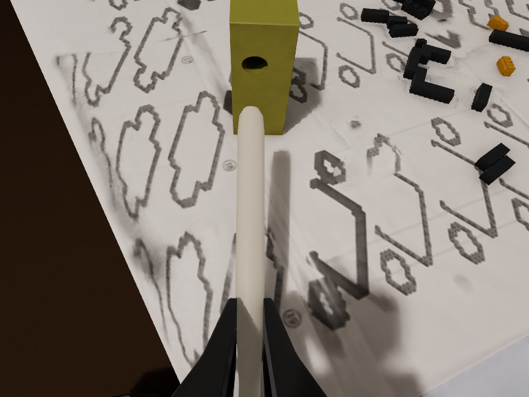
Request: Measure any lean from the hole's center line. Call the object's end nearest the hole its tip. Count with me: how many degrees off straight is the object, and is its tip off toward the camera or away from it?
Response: 13.4 degrees, toward the camera.

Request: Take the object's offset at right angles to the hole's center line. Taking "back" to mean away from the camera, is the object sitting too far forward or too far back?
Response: too far forward

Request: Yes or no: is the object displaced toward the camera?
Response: Yes

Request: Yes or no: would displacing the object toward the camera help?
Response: No

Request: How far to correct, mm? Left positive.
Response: -2.0 mm

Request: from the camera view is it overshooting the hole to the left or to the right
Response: to the left
